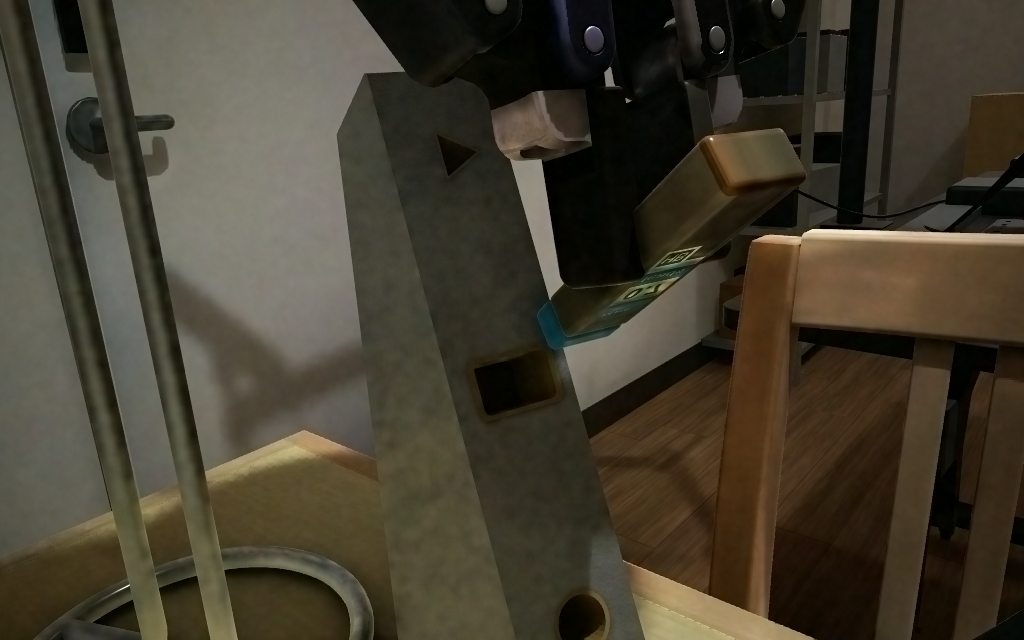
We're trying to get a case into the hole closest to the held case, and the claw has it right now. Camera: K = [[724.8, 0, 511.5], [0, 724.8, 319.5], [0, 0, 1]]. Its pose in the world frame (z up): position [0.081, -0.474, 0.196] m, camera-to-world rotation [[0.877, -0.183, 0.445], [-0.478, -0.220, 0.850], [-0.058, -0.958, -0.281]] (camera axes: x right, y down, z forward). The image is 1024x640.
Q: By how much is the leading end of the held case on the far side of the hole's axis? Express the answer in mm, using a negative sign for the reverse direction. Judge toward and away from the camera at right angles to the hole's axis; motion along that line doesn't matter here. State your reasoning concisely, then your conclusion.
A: Leading end at x=571, y=325, hole at x=516, y=381
Gap along the axis ≈ 15.0 mm
Pushed straight in, it lands at x=545, y=336
Its miss has a component of 42.3 px away from the camera
Scale that way ≈ 3.33 px/mm
Offset = 42.3 / 3.33 = 12.7 mm
Answer: 12.7

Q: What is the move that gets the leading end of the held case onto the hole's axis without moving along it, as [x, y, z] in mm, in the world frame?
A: [-11.8, -4.1, -8.9]

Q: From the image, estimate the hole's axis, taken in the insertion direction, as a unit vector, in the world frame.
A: [0.00, 0.91, -0.42]

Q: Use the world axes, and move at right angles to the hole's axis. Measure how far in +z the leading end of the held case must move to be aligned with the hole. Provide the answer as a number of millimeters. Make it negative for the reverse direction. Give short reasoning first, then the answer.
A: Move down in the image ≈ 8.6 mm, along [0.09, -0.42, -0.90]
Move away from the camera ≈ -12.7 mm, along [1.00, 0.04, 0.09]
z: 8.6 × -0.9 + -12.7 × 0.09 = -8.9 mm
Answer: -8.9

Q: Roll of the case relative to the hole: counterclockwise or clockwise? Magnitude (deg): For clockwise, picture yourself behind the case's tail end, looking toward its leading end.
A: 0°

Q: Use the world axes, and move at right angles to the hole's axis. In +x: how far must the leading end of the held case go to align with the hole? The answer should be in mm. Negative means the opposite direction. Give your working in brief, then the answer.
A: Move down in the image ≈ 8.6 mm, along [0.09, -0.42, -0.90]
Move away from the camera ≈ -12.7 mm, along [1.00, 0.04, 0.09]
x: 8.6 × 0.09 + -12.7 × 1.0 = -11.9 mm
Answer: -11.9

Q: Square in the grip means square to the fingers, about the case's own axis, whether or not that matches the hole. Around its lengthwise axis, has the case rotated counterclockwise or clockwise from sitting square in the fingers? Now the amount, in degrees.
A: 0°

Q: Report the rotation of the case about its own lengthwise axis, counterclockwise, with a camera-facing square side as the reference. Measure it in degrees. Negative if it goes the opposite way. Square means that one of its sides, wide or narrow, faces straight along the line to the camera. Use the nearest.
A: -24

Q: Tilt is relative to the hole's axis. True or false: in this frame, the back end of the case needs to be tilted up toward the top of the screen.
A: False

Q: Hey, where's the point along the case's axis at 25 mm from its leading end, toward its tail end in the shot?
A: x=619, y=282

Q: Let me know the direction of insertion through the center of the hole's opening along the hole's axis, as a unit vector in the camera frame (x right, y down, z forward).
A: [-0.41, 0.20, 0.89]

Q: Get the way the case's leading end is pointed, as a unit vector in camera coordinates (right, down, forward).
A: [-0.35, 0.39, 0.85]
